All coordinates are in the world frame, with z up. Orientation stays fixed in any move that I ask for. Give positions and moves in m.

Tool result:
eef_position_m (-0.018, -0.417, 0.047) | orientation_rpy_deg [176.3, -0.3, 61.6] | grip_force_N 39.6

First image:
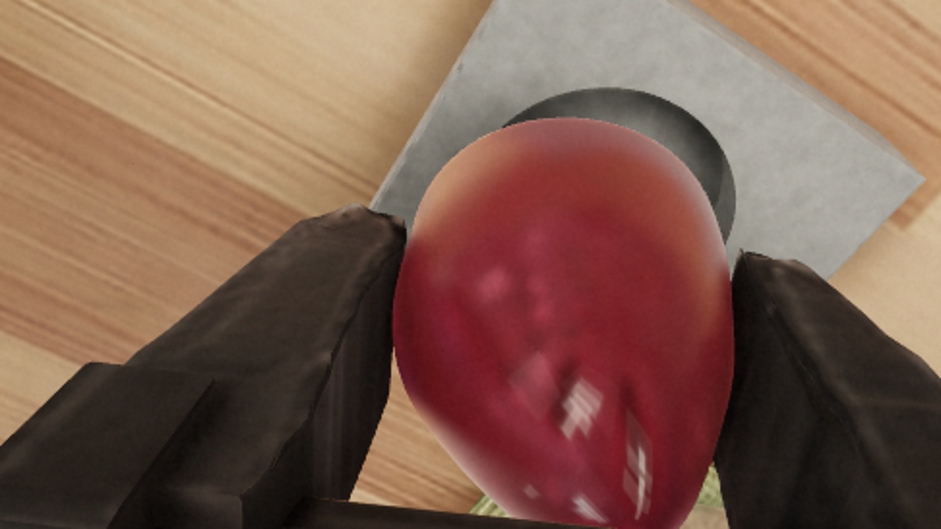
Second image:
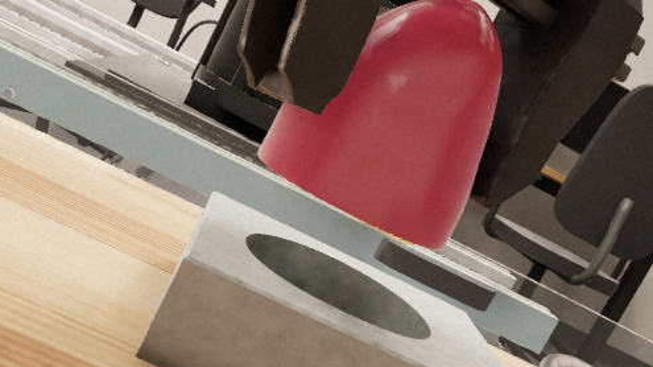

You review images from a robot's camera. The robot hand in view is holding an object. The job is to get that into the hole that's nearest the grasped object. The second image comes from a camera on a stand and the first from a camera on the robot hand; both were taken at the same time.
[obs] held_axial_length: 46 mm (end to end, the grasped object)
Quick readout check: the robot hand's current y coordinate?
-0.417 m
